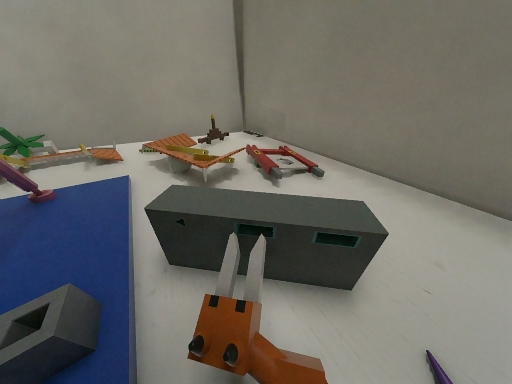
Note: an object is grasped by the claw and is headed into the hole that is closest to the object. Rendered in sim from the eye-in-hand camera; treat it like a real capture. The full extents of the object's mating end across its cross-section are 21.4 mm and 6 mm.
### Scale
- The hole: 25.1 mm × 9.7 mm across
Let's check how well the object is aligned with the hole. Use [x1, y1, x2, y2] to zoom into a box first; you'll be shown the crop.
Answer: [140, 130, 380, 370]
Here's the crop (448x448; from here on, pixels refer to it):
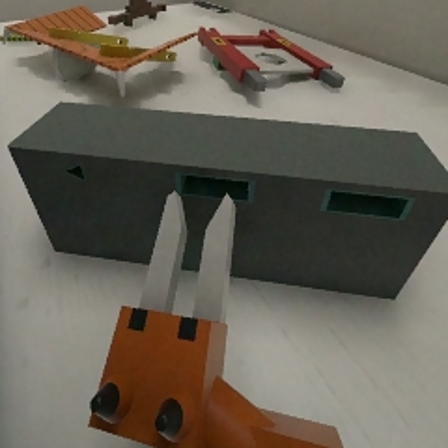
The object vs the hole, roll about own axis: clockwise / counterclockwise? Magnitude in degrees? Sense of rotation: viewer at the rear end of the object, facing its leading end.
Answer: counterclockwise, 11°
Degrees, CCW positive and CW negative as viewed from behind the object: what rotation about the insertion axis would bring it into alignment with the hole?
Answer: -11°
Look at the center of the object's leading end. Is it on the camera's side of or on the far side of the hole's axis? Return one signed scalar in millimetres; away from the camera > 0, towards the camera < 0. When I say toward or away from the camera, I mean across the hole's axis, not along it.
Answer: -7.6
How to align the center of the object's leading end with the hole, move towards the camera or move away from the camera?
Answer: away
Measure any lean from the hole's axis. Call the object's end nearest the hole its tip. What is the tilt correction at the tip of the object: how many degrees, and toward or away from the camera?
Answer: 23° away from the camera
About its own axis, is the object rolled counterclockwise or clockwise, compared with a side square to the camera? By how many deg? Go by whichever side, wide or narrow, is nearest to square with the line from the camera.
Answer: counterclockwise, 19°
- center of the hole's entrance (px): (214, 187)
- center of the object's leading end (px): (202, 195)
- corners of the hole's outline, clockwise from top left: (180, 174), (249, 181), (247, 200), (181, 193)
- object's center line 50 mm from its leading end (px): (164, 413)
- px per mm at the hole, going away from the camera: 1.9
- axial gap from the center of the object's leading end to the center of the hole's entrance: 11.7 mm
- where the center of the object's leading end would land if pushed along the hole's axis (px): (208, 170)
